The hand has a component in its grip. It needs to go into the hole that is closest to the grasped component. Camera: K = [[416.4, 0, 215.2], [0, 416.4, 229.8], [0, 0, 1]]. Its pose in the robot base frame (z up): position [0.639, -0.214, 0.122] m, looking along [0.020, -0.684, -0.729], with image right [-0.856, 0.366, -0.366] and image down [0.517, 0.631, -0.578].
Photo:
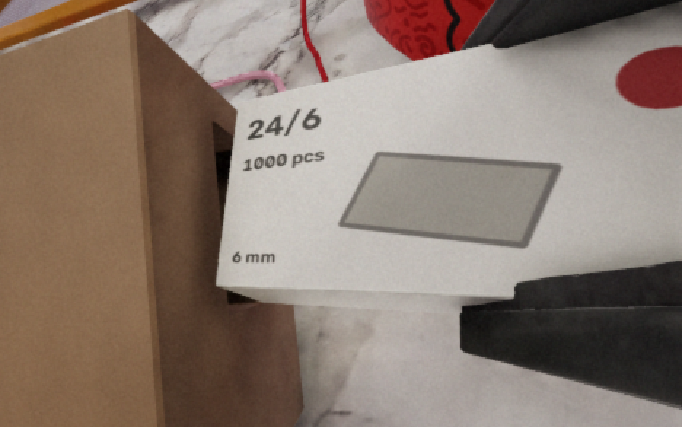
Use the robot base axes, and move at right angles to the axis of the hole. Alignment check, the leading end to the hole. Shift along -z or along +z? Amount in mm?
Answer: 9.4 mm -z

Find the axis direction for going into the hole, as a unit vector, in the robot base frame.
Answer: [0.85, -0.52, 0.00]

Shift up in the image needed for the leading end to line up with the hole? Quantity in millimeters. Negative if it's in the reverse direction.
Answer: -2.4

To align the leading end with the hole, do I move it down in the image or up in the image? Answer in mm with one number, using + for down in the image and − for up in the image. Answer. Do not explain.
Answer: 2.4

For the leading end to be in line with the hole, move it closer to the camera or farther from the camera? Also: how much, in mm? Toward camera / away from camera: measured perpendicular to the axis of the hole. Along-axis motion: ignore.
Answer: 10.3 mm farther

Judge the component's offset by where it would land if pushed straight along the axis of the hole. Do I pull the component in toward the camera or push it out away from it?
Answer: Push it out away from the camera, 10.3 mm.

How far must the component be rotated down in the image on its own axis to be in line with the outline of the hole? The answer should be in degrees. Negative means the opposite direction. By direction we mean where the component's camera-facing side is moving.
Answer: 15

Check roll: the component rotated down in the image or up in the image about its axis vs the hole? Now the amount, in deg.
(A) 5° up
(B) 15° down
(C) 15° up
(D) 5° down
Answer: C

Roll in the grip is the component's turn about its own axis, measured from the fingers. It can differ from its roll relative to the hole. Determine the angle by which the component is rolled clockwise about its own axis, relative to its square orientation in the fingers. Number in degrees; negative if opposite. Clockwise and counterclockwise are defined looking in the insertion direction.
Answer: 2

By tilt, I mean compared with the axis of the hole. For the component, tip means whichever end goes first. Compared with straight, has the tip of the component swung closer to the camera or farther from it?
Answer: farther

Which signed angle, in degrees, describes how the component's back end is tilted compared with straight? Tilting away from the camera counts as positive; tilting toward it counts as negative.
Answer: -11°

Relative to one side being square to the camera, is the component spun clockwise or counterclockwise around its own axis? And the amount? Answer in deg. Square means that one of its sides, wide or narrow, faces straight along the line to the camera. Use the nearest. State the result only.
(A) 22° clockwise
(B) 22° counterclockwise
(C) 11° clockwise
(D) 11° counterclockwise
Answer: A

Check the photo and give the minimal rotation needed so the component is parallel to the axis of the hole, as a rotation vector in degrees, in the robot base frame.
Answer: [-3, -5, 10]

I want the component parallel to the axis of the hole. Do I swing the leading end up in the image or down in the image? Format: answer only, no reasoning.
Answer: Down

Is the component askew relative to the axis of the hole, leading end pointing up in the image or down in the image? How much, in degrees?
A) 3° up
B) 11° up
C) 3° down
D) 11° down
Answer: A
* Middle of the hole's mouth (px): [239, 220]
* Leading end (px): [250, 205]
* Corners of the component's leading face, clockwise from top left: [237, 101], [277, 145], [261, 302], [213, 286]
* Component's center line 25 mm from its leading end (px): [413, 192]
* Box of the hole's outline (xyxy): [211, 119, 261, 316]
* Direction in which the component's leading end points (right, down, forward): [-0.84, 0.04, 0.54]
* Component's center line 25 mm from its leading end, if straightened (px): [413, 182]
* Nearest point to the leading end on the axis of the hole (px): [267, 216]
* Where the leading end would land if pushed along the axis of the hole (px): [218, 209]
